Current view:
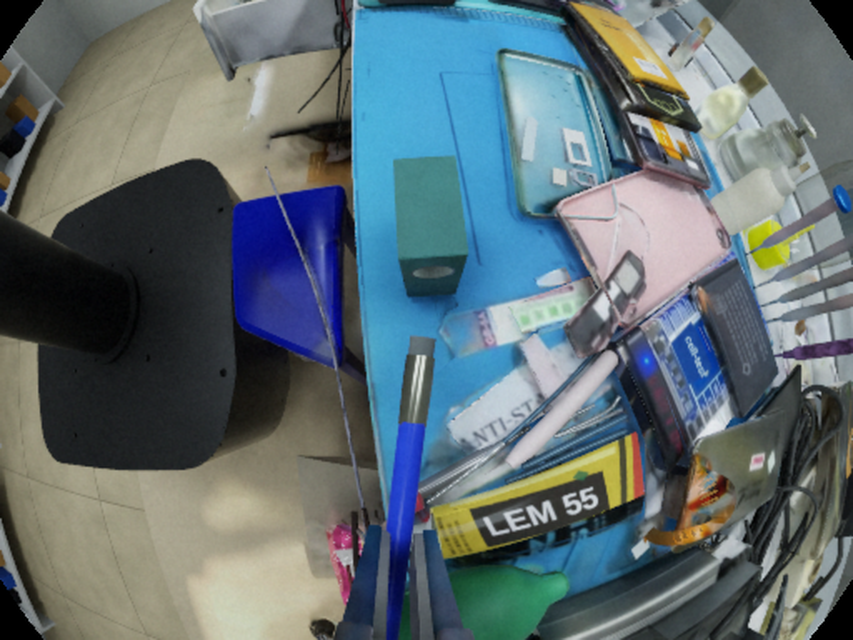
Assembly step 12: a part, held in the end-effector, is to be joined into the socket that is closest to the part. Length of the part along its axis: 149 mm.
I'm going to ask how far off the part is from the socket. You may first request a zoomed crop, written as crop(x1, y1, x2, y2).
crop(290, 200, 540, 450)
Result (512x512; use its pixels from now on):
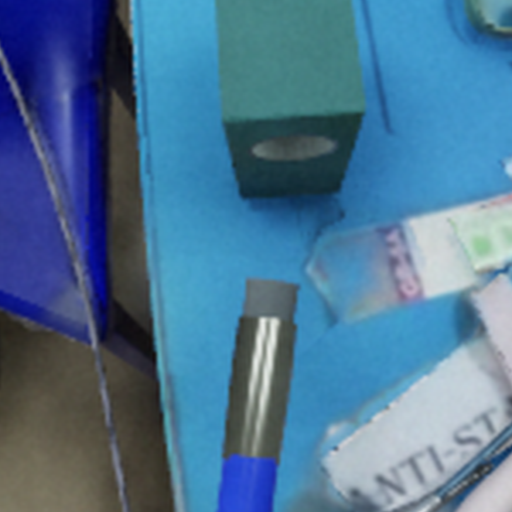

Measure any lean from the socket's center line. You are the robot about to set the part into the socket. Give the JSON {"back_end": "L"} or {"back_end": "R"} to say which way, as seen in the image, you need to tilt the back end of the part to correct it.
{"back_end": "R"}

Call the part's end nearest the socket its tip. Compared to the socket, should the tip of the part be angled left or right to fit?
Left.

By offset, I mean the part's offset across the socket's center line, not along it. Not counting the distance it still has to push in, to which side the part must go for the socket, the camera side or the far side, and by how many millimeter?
To the far side, 17.4 mm.

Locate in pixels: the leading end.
(272, 282)

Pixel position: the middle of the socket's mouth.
(293, 148)

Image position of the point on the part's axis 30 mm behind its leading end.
(249, 473)

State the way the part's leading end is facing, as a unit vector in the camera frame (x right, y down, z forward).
[0.12, -0.98, 0.18]

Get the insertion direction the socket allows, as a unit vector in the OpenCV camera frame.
[-0.08, -0.98, 0.17]

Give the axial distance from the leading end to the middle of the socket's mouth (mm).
27.1 mm

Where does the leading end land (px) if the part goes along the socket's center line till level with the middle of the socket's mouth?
(260, 118)

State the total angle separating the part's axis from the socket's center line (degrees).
11°
